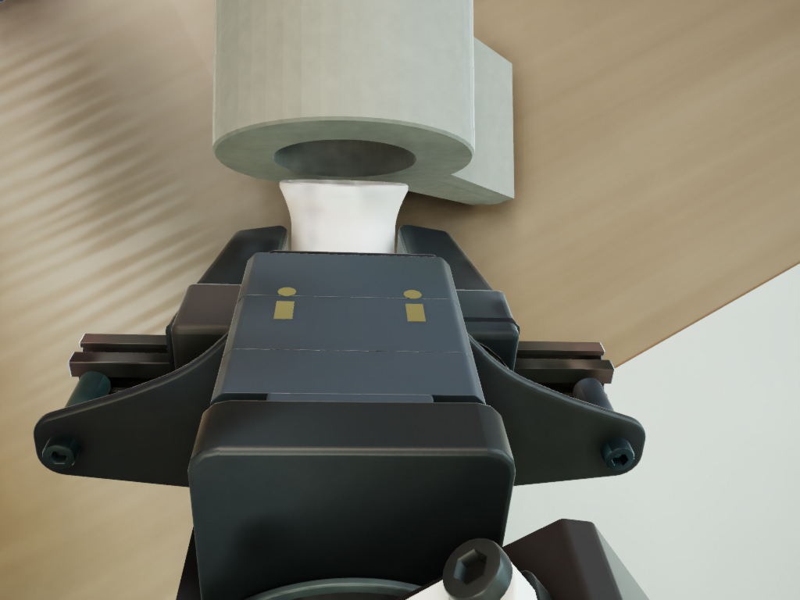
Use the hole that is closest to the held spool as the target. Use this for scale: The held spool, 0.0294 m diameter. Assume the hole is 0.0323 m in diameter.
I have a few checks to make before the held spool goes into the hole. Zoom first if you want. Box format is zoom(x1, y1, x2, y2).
zoom(220, 90, 450, 320)
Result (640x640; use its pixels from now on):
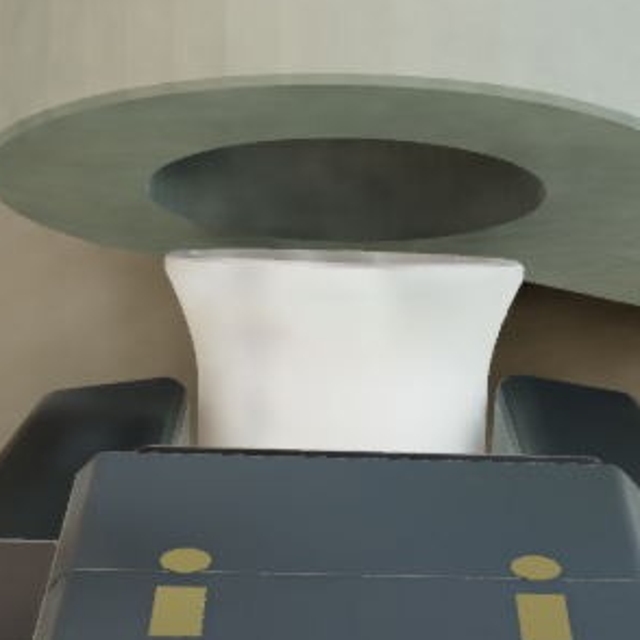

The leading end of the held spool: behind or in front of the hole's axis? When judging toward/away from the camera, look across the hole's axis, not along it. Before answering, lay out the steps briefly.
Leading end at (345, 256), hole at (347, 194)
Gap along the axis ≈ 4.5 mm
Pushed straight in, it lands at (345, 202)
Its miss has a component of 8.0 px away from the viewer
Scale that way ≈ 3.15 px/mm
Offset = 8.0 / 3.15 = 2.5 mm
Answer: behind

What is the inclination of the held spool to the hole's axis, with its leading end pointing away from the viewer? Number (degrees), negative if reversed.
-15

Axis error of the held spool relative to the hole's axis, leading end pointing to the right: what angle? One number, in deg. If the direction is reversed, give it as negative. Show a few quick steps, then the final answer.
Leading end at (345, 256)
10 mm back along its center line: (343, 377)
If it were straight, that would be at (345, 376)
The difference has a component of 2.1 px to the left
At about 12.12 px/mm, that's 2.1 / 12.12 = 0.2 mm
Its back end leans asin(0.2 / 10) = 1° that way, so its leading end points to the right
Answer: 1
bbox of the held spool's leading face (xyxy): [165, 248, 522, 265]
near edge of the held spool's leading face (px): (344, 263)
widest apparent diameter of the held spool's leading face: 358 px
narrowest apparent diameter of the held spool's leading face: 14 px
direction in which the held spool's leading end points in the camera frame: [0.03, -0.98, -0.19]
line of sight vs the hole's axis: 75 degrees
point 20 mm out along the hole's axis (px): (347, 437)
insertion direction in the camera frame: [-0.01, -1.00, 0.07]
